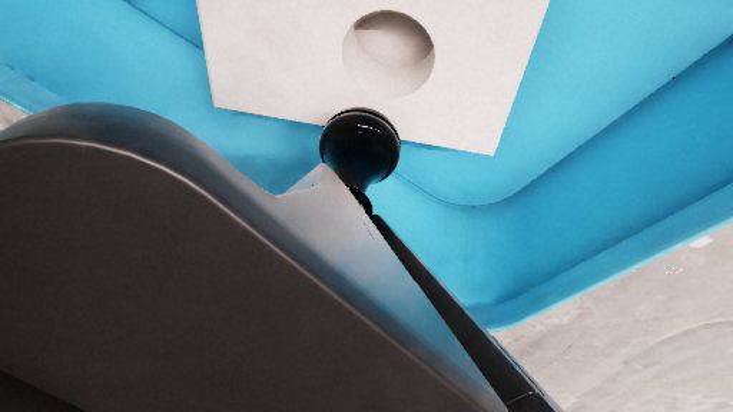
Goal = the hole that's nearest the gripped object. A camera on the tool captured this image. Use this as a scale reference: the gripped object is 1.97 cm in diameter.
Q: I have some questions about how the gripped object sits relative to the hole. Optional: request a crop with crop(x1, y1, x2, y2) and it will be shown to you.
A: crop(250, 0, 510, 260)
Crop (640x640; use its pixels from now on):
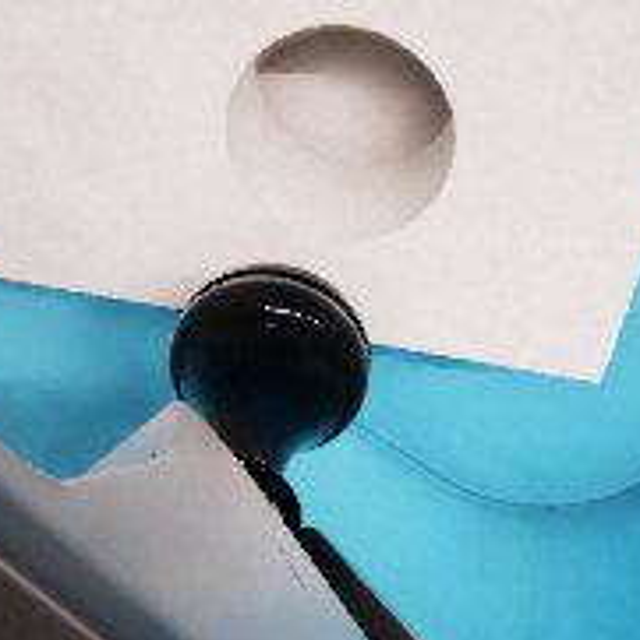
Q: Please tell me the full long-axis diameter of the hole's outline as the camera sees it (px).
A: 232
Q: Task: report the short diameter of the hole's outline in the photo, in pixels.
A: 214
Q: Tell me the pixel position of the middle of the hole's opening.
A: x=338, y=140
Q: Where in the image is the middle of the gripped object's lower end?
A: x=276, y=342
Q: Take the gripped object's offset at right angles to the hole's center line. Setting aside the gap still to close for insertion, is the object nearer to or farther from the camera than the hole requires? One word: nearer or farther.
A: farther
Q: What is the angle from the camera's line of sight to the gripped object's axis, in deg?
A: 36
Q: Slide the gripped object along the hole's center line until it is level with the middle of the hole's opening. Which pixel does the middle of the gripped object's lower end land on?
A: x=303, y=250
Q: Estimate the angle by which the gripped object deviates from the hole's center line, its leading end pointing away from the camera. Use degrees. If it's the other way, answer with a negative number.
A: +2
